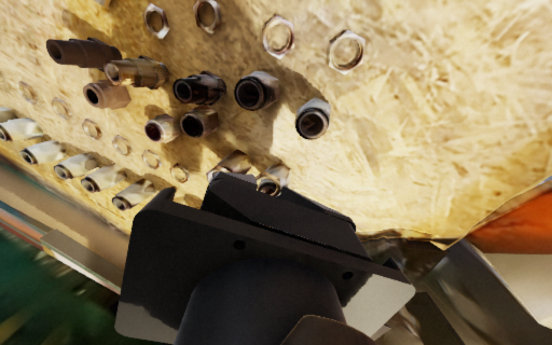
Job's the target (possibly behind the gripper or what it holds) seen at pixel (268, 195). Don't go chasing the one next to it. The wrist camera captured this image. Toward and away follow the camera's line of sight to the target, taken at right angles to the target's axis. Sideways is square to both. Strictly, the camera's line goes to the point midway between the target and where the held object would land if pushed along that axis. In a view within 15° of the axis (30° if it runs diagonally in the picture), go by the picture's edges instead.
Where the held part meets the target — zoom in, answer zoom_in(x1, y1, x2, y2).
zoom_in(210, 130, 320, 240)
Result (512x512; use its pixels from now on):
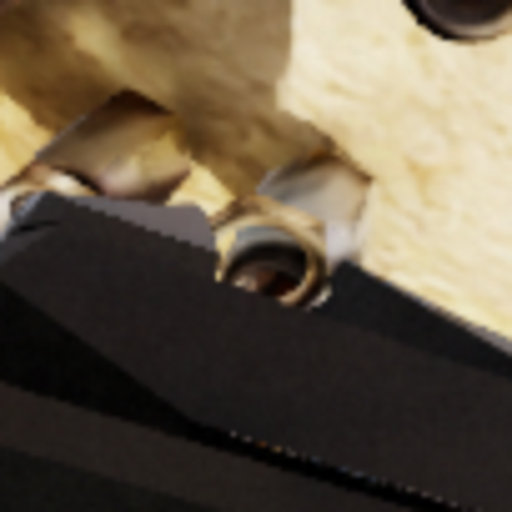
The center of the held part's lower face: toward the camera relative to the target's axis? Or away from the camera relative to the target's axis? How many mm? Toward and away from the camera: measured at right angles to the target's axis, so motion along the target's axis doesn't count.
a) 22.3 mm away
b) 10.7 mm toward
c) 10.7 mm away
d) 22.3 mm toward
b
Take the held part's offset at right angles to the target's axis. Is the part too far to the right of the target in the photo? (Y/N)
N
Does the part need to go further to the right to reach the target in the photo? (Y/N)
Y
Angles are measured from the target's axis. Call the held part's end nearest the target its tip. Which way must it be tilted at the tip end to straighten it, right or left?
right
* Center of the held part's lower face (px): [258, 259]
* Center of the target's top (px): [269, 303]
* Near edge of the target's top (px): [291, 265]
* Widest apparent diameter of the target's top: 109 px
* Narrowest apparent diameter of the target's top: 86 px
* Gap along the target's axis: 3.8 mm
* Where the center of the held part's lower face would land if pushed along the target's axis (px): [264, 249]
